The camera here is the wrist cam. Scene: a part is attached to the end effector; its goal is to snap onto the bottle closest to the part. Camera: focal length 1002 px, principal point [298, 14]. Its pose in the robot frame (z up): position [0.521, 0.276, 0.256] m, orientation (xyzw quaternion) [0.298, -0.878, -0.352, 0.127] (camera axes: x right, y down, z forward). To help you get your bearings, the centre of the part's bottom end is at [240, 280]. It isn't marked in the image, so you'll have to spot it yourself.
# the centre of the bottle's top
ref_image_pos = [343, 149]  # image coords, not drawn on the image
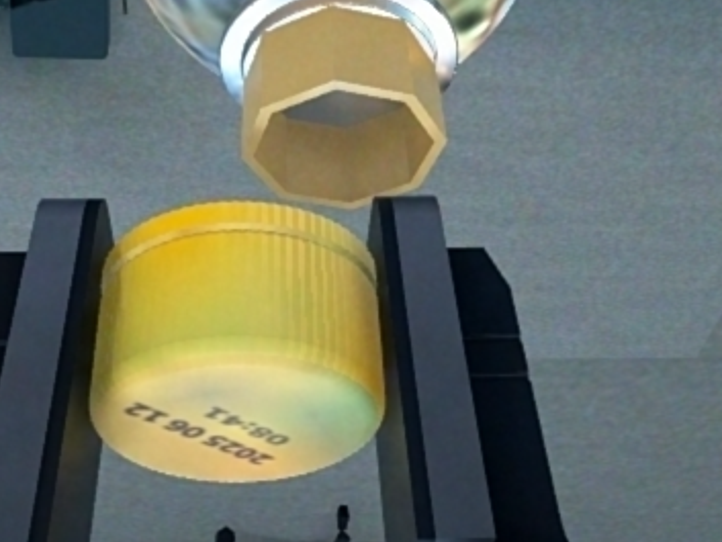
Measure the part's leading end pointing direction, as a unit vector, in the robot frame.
[0.01, 0.01, -1.00]
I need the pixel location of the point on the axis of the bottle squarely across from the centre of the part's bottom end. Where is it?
[350, 269]
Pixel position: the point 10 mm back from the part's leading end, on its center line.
[239, 363]
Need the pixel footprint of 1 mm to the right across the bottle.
8.1
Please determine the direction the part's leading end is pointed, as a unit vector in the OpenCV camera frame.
[-0.03, -0.69, 0.72]
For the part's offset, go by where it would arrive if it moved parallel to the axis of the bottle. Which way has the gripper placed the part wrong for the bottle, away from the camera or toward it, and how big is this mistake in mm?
Away from the camera, 1.9 mm.
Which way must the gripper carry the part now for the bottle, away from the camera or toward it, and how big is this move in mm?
Toward the camera, 1.9 mm.
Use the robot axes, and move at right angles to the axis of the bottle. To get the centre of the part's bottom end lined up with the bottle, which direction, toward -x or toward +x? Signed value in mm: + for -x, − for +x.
+8.5
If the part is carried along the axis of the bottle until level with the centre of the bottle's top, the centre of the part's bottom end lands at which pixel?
[244, 160]
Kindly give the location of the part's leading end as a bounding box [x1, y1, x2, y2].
[102, 199, 375, 347]
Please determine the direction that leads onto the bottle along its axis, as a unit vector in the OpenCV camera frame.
[-0.01, -0.69, 0.72]
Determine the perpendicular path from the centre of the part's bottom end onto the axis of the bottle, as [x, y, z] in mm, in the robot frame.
[-8.5, -9.2, 0.0]
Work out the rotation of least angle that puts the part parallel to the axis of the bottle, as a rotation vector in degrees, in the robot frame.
[-1, 0, 0]
